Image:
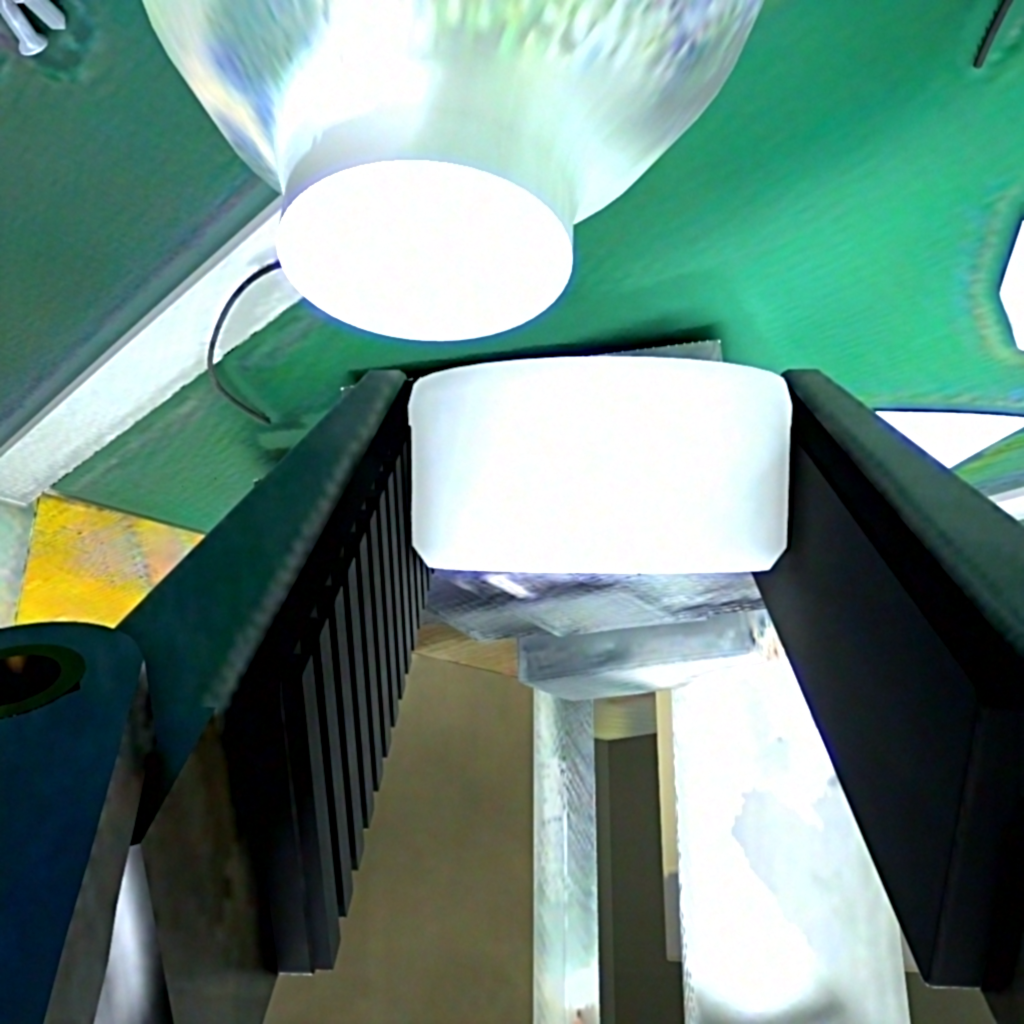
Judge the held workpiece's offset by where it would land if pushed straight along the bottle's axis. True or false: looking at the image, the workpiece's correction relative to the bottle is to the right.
False

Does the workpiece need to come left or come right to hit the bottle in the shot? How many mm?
Left, 17.1 mm

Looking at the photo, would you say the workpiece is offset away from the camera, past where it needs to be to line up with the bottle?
No

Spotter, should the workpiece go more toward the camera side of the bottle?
No

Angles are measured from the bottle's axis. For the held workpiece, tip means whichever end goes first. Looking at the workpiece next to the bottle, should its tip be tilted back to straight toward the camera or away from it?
Its tip should be tilted back away from the camera.
